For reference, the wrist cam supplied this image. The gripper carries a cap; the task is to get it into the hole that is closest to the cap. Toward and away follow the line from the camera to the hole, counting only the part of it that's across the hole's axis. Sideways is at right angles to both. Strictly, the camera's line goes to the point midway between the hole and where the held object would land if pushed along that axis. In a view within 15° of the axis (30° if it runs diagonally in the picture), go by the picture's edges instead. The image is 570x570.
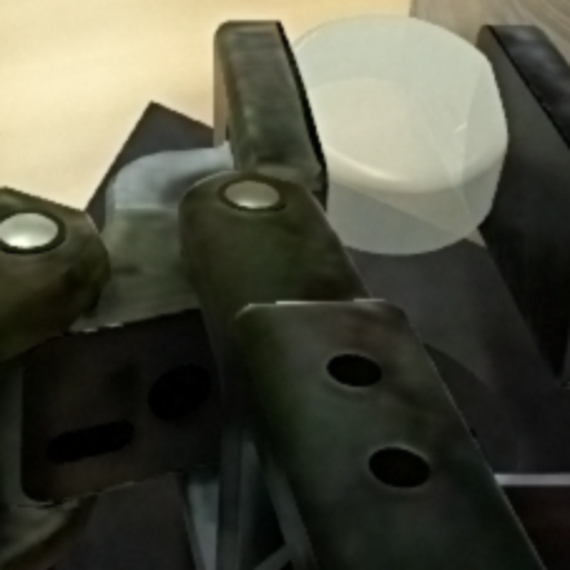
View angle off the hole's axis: 47 deg
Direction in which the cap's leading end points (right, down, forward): [-0.02, 0.77, 0.64]
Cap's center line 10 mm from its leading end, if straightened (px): (412,91)
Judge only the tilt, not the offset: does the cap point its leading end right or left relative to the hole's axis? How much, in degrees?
Right, 8 deg
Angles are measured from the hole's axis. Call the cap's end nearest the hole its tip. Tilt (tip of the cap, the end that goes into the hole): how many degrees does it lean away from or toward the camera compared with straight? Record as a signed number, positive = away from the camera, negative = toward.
13°
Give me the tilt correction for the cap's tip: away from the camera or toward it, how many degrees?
Toward the camera, 13°
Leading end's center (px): (380,161)
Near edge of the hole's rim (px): (381,494)
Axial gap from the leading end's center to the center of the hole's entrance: 33.9 mm
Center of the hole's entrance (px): (413,418)
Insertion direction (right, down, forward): [-0.25, 0.82, 0.51]
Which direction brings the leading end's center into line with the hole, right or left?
Right
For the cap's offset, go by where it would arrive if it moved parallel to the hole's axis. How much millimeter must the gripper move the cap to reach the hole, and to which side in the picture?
15.8 mm to the right
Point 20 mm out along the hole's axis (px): (474,302)
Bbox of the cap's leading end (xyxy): [264, 78, 498, 254]
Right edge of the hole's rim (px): (515,475)
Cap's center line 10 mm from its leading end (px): (392,97)
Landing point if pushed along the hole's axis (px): (286,370)
